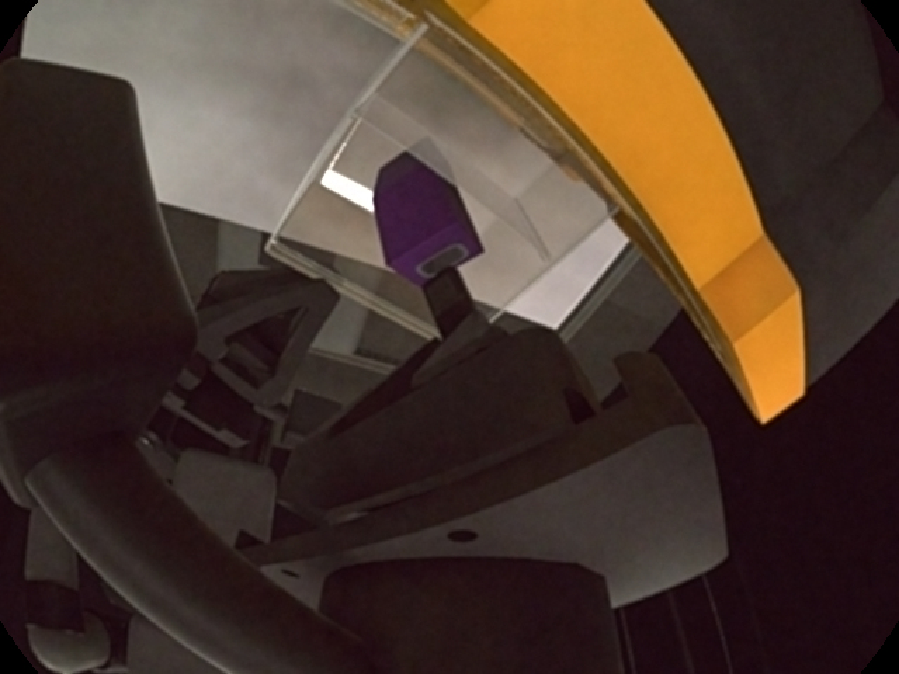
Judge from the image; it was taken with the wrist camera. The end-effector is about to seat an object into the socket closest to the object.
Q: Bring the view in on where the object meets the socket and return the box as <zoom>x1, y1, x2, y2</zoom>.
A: <zoom>360, 180, 510, 330</zoom>
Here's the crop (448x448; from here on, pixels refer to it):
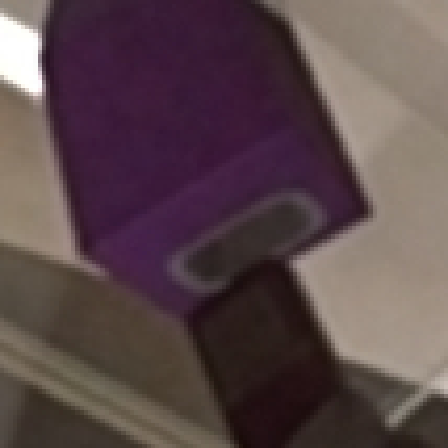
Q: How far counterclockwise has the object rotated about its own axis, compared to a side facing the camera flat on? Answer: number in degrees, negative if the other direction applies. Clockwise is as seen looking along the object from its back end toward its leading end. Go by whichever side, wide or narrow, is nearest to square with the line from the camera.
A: 20
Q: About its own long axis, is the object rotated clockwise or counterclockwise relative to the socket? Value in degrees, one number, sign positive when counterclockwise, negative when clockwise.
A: 2
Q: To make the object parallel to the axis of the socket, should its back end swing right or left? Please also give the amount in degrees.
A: left, 5°
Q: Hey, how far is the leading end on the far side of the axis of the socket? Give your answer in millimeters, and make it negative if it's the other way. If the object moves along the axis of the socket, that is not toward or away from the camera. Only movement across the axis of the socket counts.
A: 2.5
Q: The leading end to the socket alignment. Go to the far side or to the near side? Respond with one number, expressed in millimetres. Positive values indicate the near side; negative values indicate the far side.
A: 2.5
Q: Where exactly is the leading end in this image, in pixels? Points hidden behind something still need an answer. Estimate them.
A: (236, 291)
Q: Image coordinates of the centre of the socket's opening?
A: (246, 243)
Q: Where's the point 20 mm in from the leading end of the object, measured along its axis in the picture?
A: (285, 401)
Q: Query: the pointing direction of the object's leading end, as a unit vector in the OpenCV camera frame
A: [-0.35, -0.84, 0.41]
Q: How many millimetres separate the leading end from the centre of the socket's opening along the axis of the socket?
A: 5.8 mm
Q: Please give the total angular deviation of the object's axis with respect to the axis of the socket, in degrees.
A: 5°
